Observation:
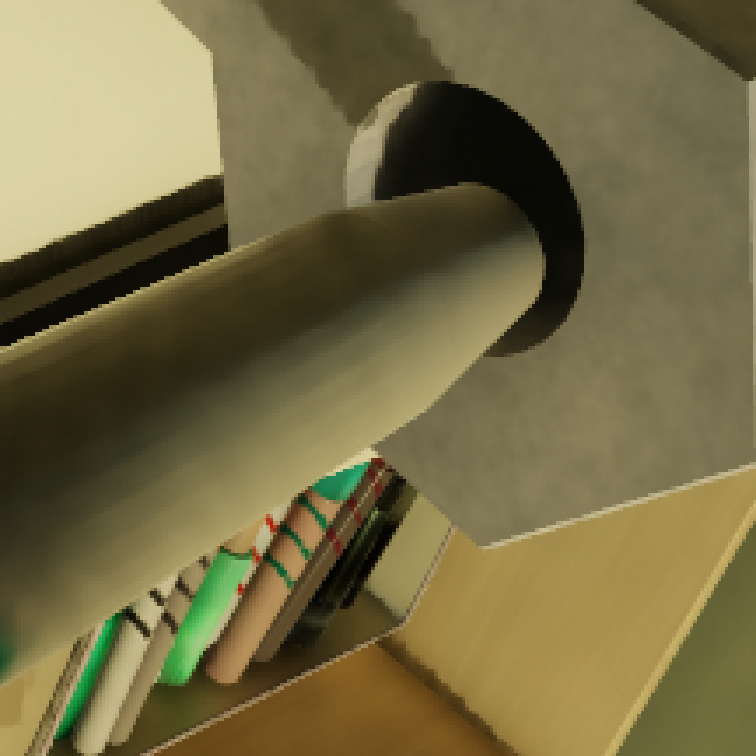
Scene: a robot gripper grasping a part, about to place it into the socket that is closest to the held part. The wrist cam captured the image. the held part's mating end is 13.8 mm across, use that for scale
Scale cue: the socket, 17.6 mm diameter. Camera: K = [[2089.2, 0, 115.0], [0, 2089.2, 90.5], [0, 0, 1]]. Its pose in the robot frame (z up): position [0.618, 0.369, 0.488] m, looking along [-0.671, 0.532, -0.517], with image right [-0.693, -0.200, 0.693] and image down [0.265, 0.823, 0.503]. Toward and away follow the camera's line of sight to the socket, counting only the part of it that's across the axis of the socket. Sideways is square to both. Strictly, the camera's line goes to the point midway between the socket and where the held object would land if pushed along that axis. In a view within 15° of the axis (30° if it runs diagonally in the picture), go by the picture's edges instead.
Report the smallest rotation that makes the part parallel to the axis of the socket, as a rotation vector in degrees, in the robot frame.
[0, -1, 0]
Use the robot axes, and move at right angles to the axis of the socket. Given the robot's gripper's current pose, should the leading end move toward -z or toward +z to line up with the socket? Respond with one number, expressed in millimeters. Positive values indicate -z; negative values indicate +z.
3.2
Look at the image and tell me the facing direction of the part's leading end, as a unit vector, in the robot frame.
[-1.00, -0.01, 0.02]
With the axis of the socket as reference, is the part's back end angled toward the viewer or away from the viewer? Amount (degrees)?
away, 1 degree
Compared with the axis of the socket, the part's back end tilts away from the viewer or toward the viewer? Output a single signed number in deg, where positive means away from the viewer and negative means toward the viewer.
1
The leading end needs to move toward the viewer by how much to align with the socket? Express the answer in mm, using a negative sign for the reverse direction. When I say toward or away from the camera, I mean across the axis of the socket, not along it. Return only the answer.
-2.3
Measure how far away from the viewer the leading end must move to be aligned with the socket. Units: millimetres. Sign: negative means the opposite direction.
2.3
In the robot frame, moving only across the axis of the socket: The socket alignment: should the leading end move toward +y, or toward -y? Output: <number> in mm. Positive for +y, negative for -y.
0.7
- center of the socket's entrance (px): [459, 220]
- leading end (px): [487, 249]
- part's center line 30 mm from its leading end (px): [135, 437]
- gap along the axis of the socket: 1.8 mm
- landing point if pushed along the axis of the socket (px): [504, 240]
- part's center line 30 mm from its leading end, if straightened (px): [142, 439]
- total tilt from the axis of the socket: 1 degree
